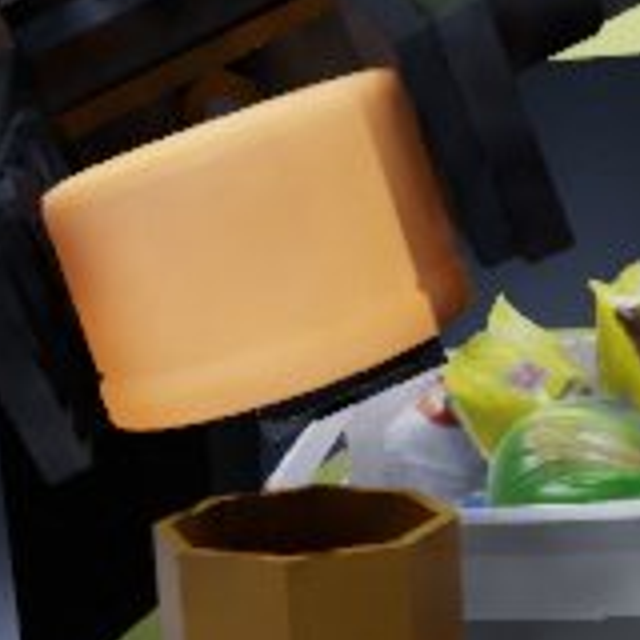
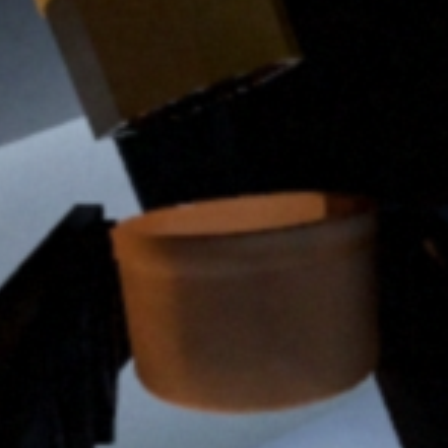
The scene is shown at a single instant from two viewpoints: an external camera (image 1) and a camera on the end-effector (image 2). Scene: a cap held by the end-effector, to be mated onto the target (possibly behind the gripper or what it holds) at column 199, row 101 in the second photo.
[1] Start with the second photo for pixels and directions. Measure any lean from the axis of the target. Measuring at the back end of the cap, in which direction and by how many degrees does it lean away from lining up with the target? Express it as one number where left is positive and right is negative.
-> +14°
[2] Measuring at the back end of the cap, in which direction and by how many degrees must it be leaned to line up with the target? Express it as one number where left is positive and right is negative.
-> -14°
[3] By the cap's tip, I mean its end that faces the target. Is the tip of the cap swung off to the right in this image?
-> Yes.
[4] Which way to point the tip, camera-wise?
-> Away from the camera.
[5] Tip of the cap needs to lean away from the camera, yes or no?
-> Yes
